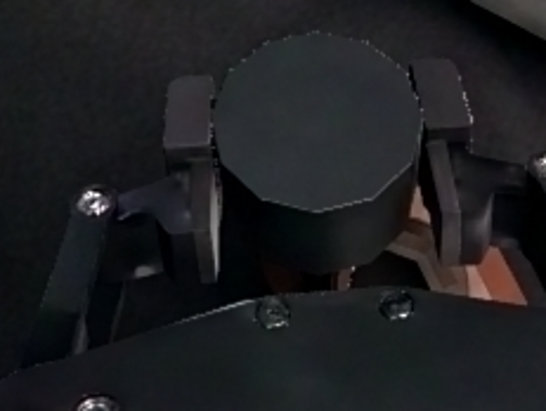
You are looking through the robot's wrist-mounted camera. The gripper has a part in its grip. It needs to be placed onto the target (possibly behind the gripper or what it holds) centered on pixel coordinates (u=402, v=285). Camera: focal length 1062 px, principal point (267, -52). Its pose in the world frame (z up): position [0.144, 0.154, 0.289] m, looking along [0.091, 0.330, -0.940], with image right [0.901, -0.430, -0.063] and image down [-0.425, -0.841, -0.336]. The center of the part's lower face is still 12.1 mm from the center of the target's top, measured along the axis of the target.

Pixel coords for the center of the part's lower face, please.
(318, 183)
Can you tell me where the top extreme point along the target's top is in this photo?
(399, 216)
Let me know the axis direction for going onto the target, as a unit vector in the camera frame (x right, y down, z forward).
[0.06, 0.34, 0.94]
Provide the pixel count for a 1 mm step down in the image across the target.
5.7
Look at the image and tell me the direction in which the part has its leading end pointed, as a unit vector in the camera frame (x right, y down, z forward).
[0.05, 0.67, 0.74]
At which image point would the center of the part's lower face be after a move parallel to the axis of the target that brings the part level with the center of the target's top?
(319, 191)
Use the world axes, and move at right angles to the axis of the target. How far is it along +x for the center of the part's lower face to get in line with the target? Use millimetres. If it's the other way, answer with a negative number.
6
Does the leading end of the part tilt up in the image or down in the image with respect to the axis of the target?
down
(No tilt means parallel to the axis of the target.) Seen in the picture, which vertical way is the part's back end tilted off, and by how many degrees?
Up, 23°
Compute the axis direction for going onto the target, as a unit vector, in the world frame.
[0.00, 0.00, -1.00]
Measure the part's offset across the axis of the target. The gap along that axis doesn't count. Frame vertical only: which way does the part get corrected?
Toward the bottom
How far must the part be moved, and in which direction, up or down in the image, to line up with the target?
17 mm down
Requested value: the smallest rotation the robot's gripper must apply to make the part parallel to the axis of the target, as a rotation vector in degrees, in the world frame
[20, -10, 0]
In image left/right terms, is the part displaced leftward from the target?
Yes
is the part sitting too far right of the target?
no
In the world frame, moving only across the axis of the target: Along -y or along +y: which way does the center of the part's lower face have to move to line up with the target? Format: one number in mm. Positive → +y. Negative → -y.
-22
